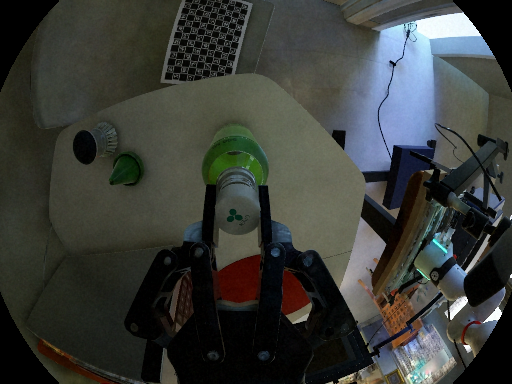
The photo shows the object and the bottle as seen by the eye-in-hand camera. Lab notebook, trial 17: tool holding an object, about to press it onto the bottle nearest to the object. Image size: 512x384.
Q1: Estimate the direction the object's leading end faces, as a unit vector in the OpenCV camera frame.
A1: [-0.06, -0.43, 0.90]

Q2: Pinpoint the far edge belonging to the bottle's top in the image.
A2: (238, 213)

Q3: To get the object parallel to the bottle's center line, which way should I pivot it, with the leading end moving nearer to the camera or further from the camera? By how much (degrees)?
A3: nearer, 1 degree

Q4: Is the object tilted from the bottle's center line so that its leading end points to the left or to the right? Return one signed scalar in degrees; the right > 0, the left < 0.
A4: 3

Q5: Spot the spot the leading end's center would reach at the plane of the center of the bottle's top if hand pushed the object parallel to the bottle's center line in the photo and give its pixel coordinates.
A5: (237, 200)

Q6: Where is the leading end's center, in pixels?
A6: (238, 203)

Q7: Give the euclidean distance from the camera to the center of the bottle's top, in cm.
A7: 13.2 cm

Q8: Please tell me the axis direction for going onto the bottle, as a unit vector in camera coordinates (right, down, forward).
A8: [-0.12, -0.44, 0.89]

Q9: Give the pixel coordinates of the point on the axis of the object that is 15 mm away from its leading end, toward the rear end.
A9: (237, 214)

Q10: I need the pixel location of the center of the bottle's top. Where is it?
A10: (237, 197)

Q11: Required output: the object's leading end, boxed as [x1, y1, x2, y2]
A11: [216, 182, 259, 221]

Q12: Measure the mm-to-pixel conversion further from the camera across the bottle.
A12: 1.3

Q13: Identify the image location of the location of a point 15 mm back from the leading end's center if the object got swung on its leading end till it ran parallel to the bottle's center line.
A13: (238, 215)
